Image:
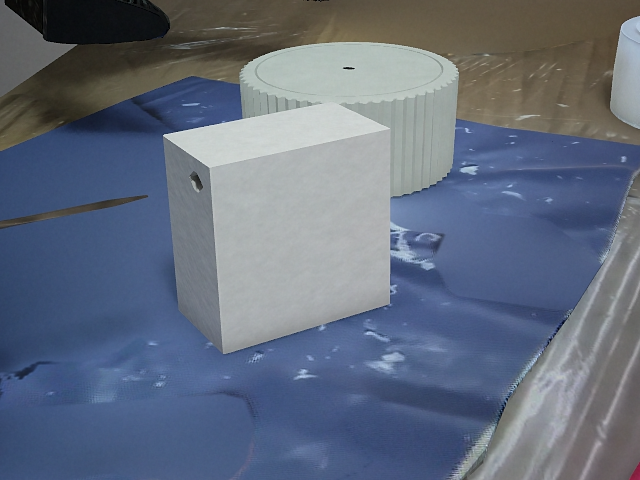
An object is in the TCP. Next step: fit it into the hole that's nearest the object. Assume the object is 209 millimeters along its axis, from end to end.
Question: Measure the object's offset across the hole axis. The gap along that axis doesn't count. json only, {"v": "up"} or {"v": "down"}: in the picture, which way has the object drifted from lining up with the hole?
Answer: {"v": "down"}

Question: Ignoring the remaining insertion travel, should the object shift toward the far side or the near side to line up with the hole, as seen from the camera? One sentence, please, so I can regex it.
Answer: It should shift toward the far side.

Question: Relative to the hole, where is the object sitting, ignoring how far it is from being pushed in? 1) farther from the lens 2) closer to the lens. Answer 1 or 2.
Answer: 2

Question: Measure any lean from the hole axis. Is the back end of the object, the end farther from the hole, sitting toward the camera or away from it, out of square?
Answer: Toward the camera

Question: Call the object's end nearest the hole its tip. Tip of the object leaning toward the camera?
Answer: No
